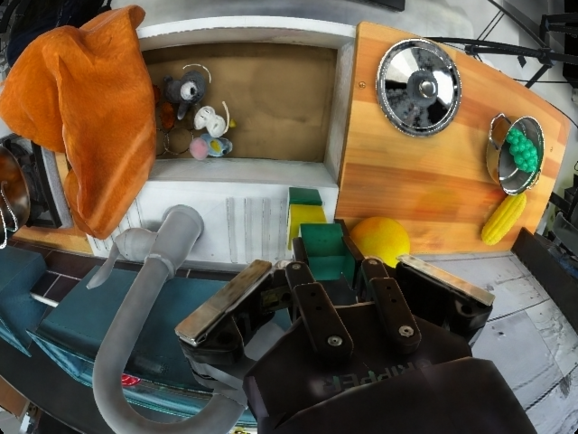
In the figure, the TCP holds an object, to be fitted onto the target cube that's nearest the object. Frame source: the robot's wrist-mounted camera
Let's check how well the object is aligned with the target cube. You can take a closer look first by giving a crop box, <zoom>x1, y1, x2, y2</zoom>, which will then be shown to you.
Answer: <zoom>250, 170, 370, 290</zoom>
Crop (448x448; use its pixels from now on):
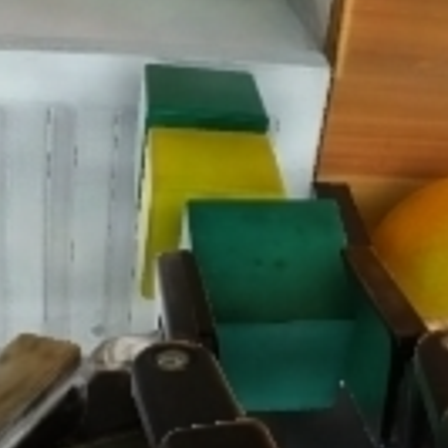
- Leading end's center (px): [251, 249]
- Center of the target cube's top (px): [212, 251]
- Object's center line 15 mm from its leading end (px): [261, 308]
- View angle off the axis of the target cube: 35.3°
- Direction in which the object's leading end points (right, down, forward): [-0.05, -0.69, 0.72]
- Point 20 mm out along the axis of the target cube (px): [221, 308]
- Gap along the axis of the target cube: 12 mm
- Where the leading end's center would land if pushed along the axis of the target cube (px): [244, 216]
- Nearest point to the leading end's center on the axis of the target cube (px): [218, 284]
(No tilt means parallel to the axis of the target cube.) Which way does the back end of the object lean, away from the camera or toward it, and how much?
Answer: Away from the camera, 14.0 degrees.
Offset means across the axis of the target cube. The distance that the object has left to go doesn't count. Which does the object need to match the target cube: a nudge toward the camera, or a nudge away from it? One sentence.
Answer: It needs a nudge away from the camera.
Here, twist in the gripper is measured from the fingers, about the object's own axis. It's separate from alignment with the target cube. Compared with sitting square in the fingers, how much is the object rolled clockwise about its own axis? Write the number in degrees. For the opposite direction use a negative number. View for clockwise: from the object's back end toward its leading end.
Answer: 2.4
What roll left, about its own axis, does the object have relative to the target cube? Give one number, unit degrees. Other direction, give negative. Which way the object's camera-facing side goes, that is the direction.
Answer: 2.2
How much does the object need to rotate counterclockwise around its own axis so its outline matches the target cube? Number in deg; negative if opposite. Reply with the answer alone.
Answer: -2.2
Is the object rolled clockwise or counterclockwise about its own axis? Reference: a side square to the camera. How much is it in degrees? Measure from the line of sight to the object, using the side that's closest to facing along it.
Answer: 14.5° clockwise
